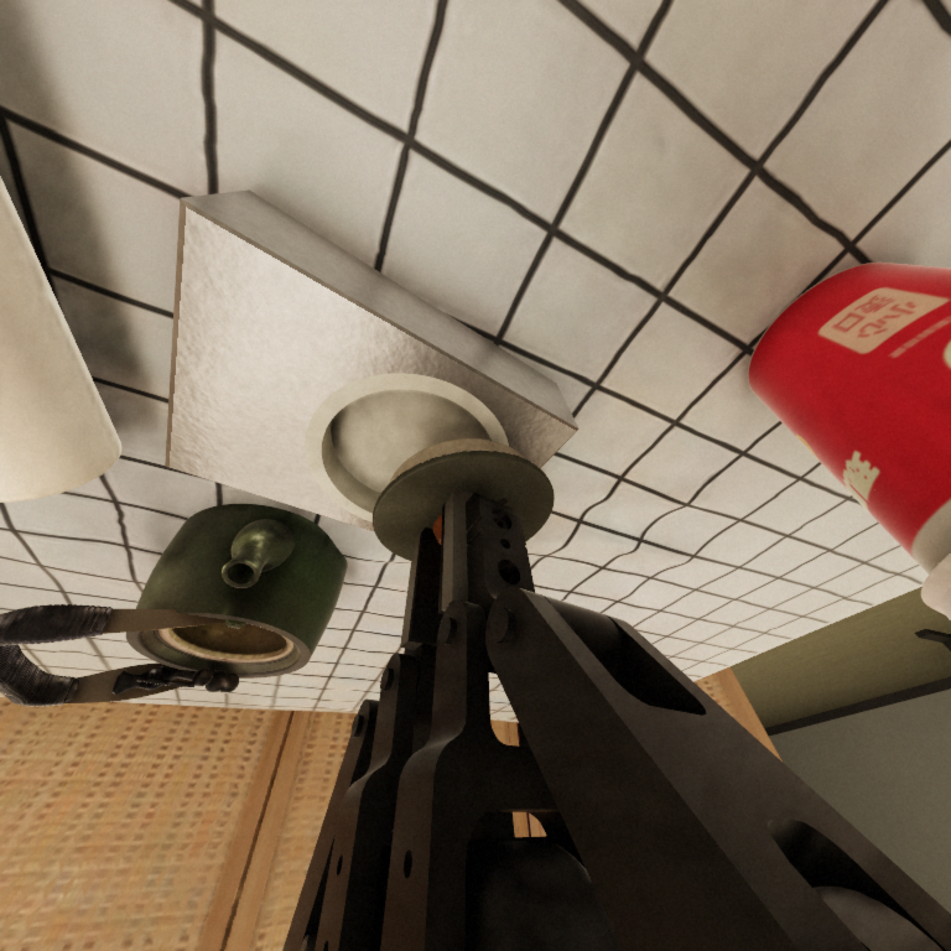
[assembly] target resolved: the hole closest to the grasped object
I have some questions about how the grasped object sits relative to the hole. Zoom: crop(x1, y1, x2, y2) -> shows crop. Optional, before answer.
crop(270, 260, 700, 690)
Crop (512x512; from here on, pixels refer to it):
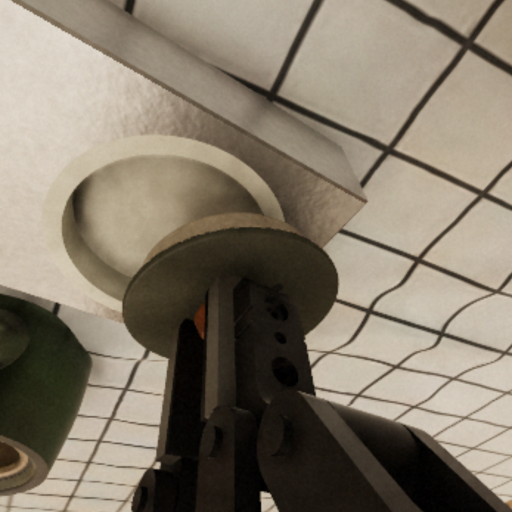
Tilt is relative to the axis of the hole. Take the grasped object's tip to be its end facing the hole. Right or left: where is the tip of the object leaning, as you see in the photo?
left
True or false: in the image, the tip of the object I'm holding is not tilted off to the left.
False
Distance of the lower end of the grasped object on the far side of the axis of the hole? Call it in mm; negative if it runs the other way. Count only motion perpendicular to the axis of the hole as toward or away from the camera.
3.5
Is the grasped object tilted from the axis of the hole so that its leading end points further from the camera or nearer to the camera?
Nearer
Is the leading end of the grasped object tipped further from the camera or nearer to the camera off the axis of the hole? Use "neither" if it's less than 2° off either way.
Nearer
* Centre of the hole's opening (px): (168, 246)
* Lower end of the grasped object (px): (228, 276)
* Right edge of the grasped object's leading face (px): (309, 271)
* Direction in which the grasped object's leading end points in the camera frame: [-0.17, -0.72, 0.67]
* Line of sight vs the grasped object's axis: 50°
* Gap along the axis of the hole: 8.5 mm
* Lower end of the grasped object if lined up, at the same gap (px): (165, 265)
